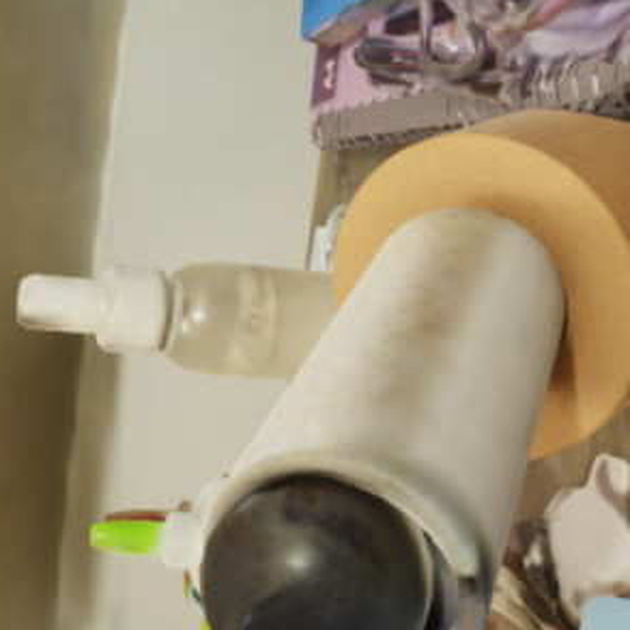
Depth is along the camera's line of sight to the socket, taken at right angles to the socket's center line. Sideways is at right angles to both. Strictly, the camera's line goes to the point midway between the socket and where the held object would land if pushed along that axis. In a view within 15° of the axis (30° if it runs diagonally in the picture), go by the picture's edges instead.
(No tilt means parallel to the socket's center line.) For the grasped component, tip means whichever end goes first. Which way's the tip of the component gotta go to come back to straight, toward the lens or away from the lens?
Toward
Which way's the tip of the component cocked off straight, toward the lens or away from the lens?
Away
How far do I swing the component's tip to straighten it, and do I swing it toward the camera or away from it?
9°, toward the camera
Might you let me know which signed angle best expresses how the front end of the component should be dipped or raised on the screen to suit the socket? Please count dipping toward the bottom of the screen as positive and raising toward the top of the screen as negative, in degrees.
+15°
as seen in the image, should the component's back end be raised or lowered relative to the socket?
it should be raised.
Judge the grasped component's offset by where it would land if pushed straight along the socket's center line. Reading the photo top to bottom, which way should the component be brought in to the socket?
Toward the bottom
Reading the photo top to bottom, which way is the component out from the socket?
Toward the top
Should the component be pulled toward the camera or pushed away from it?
pushed
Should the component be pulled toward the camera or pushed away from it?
pushed
